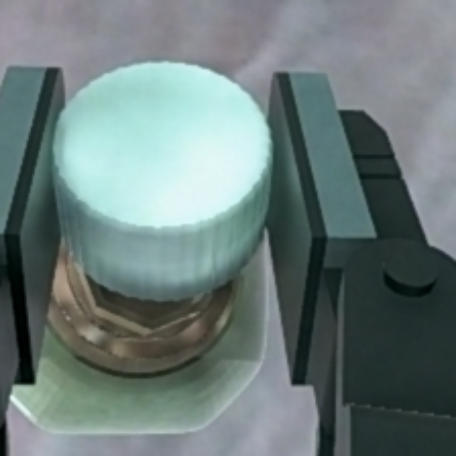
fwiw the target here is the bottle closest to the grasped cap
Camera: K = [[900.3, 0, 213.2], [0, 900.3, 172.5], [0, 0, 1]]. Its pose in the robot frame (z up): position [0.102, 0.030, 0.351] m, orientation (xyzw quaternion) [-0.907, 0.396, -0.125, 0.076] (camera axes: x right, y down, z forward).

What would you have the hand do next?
Tilt the grasped cap's top 7° to the right and 24° toward the bottom of the picture, pivoting on its lower end. Shift the grasped cap 3.4 mm toward the bottom of the picture. Then guide it straight on.

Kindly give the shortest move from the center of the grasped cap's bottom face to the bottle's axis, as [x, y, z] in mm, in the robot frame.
[-2.5, -2.2, 0.0]

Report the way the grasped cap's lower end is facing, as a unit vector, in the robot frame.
[-0.23, -0.36, -0.90]

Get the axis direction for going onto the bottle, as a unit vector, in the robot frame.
[0.00, 0.00, -1.00]

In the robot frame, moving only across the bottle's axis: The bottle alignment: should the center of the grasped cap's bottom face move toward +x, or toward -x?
-x
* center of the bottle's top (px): [152, 252]
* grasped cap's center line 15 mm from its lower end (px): [162, 142]
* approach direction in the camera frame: [-0.17, 0.24, 0.96]
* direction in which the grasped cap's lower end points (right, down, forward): [-0.03, 0.62, 0.79]

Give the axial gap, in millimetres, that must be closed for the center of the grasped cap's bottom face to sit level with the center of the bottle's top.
Can't tell exactly from nearly end-on: roughly 9 to 23 mm. A side view would settle it.
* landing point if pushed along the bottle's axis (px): [153, 230]
